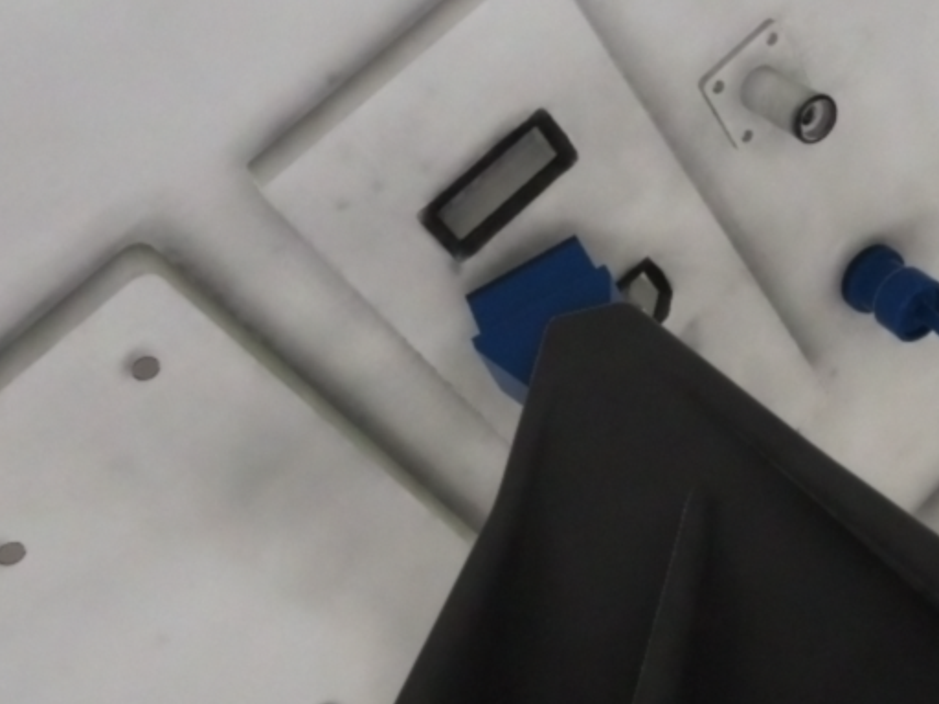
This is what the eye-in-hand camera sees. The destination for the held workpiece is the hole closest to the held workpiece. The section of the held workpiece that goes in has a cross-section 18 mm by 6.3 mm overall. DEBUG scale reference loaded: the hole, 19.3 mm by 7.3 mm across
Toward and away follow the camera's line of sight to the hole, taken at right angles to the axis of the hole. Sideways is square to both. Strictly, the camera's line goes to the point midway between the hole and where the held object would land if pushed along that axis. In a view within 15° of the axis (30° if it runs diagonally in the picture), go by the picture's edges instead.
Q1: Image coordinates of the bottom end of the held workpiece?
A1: [528, 279]
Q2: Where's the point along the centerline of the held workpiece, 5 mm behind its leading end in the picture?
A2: [539, 300]
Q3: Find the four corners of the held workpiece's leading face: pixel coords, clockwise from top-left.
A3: [464, 295], [575, 234], [590, 263], [482, 324]
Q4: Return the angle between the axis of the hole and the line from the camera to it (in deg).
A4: 36°
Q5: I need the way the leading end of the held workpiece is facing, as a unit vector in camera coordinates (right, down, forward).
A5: [-0.31, -0.44, 0.84]
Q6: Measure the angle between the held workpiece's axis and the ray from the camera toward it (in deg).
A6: 41°
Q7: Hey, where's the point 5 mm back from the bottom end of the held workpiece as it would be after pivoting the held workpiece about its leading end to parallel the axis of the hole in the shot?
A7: [544, 296]
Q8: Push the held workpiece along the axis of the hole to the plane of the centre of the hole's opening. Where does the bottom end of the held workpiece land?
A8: [506, 255]
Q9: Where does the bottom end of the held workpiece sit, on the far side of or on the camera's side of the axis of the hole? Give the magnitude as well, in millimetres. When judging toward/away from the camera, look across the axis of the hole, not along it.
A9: far side, 10.3 mm
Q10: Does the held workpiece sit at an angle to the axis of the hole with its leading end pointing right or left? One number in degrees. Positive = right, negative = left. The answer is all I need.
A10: 10
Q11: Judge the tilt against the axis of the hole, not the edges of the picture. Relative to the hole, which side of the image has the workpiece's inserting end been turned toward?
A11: Right
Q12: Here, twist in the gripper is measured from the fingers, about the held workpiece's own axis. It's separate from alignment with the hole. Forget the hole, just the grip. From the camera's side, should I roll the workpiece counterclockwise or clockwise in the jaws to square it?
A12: counterclockwise
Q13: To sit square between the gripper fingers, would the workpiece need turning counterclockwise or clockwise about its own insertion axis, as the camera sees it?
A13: Counterclockwise
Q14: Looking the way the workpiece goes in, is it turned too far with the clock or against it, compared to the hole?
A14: With it
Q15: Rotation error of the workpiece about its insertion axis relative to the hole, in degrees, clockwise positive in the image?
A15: +8
